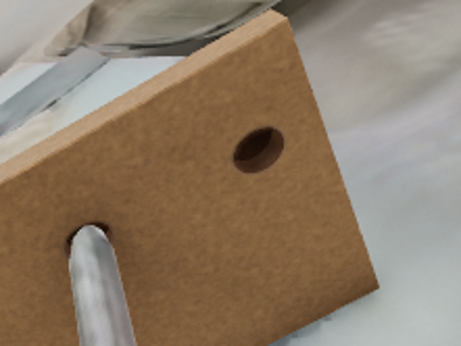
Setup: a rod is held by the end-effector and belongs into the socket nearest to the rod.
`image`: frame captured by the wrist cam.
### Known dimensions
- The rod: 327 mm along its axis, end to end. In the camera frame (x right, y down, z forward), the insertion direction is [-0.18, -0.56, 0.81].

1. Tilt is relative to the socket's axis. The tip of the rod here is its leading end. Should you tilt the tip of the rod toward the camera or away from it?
away
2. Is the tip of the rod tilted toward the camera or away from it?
toward
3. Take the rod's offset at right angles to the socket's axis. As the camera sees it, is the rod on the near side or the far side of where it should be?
the near side
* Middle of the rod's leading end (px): (86, 231)
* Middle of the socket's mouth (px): (89, 243)
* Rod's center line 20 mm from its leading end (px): (94, 271)
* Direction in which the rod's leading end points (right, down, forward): [-0.19, -0.69, 0.69]
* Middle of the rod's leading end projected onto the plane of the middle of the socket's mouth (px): (83, 215)
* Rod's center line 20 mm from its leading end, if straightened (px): (93, 261)
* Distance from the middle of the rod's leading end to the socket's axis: 10.4 mm
